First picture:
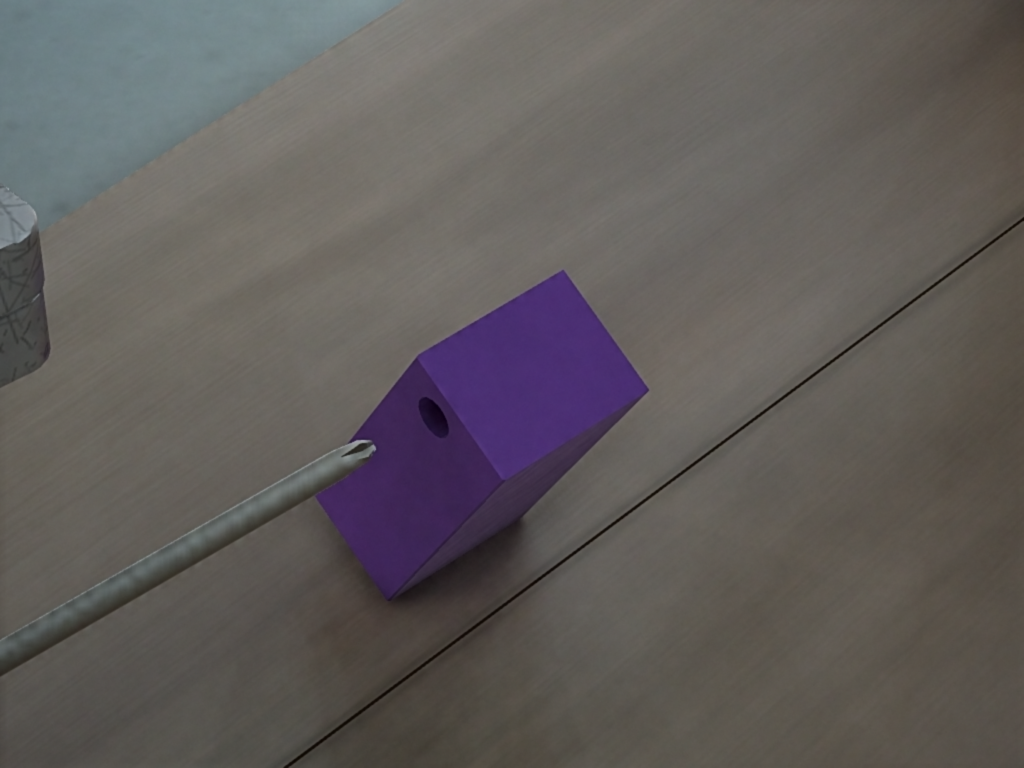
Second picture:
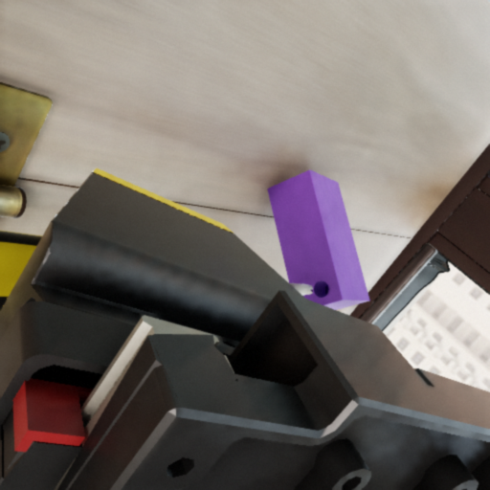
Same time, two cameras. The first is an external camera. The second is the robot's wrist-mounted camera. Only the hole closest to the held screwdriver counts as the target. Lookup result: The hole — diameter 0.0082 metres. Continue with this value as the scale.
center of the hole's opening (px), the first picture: (433, 417)
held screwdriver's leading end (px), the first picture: (373, 444)
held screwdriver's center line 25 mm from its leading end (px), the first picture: (258, 510)
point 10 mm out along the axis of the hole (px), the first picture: (389, 444)
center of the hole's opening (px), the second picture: (321, 289)
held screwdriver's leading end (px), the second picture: (311, 289)
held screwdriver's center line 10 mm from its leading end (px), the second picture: (301, 289)
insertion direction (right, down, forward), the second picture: [0.57, 0.10, 0.82]
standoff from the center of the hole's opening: 13.2 mm
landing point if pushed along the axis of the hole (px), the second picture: (324, 290)
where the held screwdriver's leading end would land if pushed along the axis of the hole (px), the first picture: (431, 409)
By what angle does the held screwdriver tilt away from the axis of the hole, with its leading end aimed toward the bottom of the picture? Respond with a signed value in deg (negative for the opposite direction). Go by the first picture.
1
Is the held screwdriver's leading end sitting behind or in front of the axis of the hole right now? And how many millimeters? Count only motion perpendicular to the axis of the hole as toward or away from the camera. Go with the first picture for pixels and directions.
in front, 0.9 mm
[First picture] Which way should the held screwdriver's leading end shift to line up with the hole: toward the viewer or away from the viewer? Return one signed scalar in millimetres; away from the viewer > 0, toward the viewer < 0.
0.9
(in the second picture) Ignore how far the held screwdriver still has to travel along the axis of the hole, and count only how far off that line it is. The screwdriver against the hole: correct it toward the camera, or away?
away
